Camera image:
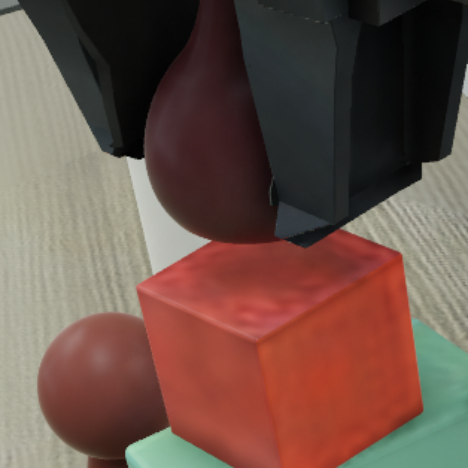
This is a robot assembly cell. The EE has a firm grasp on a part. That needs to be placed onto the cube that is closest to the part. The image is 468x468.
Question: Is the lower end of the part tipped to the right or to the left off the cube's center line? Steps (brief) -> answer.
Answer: Lower end at (262,194)
10 mm back along its center line: (256,135)
If it were straight, that would be at (252,134)
The difference has a component of 4.6 px to the right
At about 7.07 px/mm, that's 4.6 / 7.07 = 0.7 mm
Its top leans asin(0.7 / 10) = 4° that way, so its lower end points to the left
Answer: left
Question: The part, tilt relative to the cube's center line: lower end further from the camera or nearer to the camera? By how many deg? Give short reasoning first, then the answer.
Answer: If it were straight, the part would be seen about 63° from end-on
It's seen about 60° from end-on
Its top leans 63 - 60 = 3° nearer to the camera, so its lower end points further from the camera
Answer: further, 3 deg
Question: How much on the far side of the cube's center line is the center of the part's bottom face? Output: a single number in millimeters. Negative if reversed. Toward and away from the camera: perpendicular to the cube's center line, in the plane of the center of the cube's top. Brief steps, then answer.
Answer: Lower end at (262,194), cube at (264,266)
Gap along the axis ≈ 11.3 mm
Pushed straight on, it lands at (274,259)
Its miss has a component of 4.9 px further from the camera
Scale that way ≈ 3.17 px/mm
Offset = 4.9 / 3.17 = 1.5 mm
Answer: 1.5
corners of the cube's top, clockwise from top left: (129,281), (275,201), (409,249), (251,341)
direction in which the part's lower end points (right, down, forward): [0.23, 0.78, 0.58]
